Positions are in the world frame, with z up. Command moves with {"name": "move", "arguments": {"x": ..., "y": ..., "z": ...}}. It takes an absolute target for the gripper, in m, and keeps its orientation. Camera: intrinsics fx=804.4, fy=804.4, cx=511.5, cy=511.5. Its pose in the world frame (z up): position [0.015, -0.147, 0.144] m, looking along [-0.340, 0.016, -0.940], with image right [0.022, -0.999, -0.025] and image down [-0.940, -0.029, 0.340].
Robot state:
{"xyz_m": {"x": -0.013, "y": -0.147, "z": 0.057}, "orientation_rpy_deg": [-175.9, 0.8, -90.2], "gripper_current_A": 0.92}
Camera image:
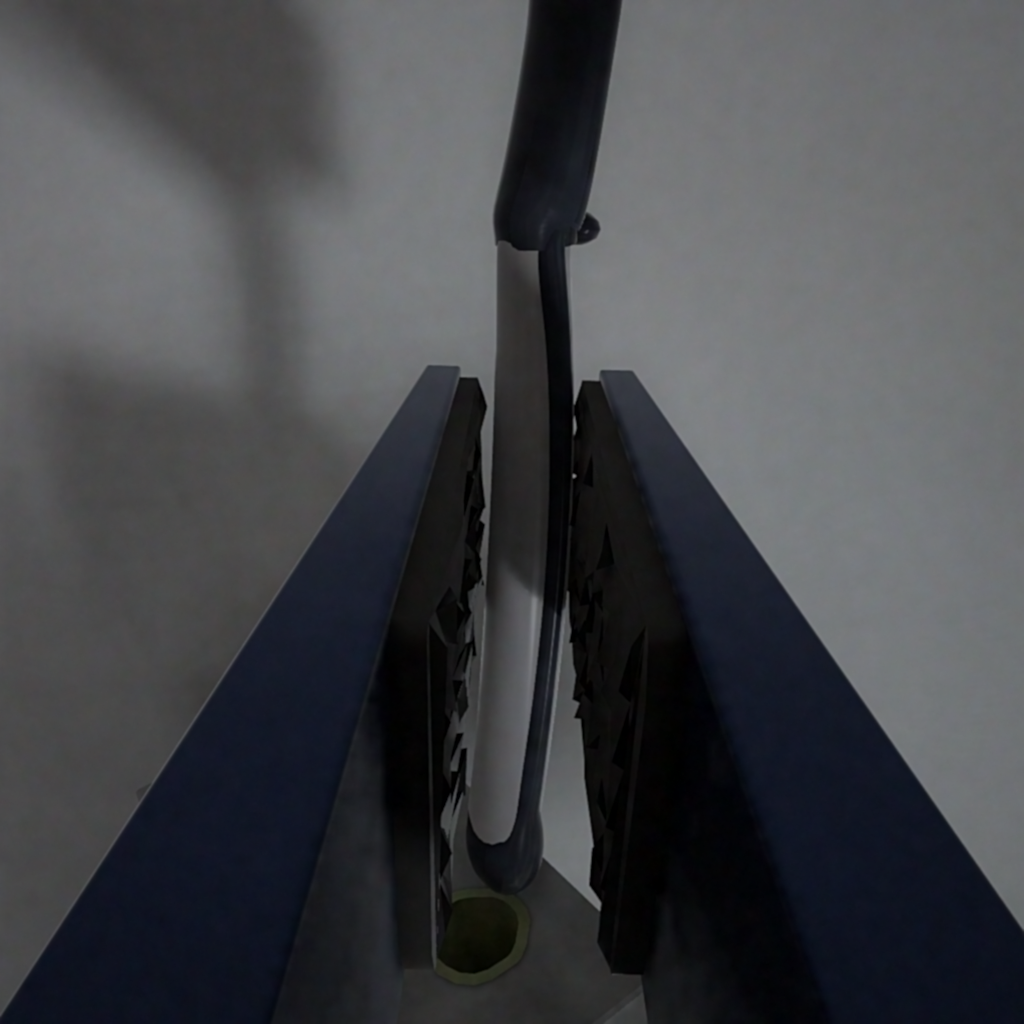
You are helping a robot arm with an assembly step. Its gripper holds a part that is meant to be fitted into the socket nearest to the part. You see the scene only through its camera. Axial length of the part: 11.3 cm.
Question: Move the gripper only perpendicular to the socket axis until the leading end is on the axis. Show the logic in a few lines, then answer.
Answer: Now at {"x": -0.013, "y": -0.147, "z": 0.057}
Move by {"x": -0.001, "y": 0.005, "z": 0.003}
x: -0.013 - 0.001 = -0.014
y: -0.147 + 0.005 = -0.142
z: 0.057 + 0.003 = 0.060
=> {"name": "move", "arguments": {"x": -0.014, "y": -0.142, "z": 0.060}}
